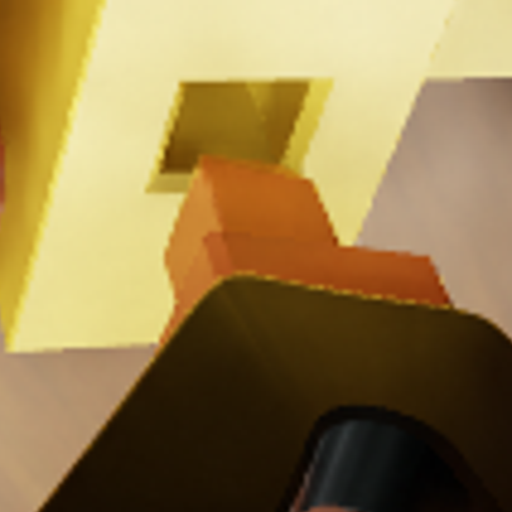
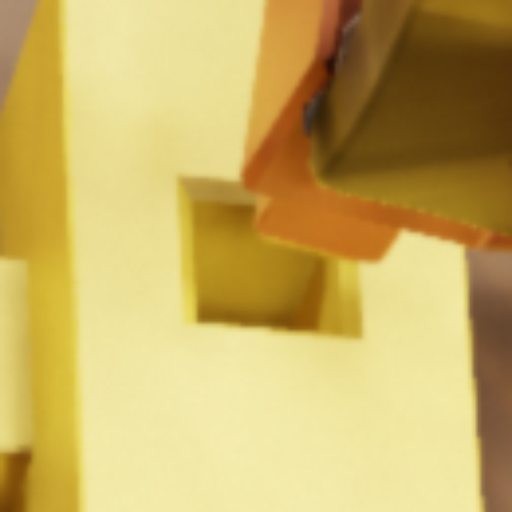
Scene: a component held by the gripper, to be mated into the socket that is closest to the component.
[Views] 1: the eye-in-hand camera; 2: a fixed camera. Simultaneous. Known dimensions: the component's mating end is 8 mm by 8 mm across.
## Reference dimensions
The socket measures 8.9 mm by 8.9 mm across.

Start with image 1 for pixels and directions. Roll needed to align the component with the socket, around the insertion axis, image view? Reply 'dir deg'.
ccw 8

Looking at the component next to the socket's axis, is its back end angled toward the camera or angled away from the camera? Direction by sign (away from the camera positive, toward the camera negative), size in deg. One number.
-9

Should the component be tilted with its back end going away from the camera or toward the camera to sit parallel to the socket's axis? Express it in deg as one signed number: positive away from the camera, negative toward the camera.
9
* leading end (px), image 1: (227, 191)
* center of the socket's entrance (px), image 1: (238, 137)
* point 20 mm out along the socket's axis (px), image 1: (326, 380)
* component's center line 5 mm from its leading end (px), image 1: (246, 241)
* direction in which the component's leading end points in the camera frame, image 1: [-0.21, -0.56, 0.80]
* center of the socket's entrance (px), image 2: (269, 257)
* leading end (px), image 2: (312, 210)
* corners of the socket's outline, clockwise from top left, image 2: (186, 183), (345, 198), (353, 332), (193, 318)
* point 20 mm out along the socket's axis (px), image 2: (344, 62)
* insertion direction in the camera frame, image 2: [-0.24, 0.56, 0.79]
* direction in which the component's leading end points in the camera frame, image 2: [-0.31, 0.43, 0.85]
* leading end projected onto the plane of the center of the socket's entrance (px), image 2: (297, 249)
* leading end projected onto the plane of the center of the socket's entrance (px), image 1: (211, 145)

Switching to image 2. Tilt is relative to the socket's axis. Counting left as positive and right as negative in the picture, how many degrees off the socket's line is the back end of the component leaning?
-6°

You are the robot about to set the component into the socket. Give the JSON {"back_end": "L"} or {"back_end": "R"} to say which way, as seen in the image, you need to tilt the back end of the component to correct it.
{"back_end": "L"}
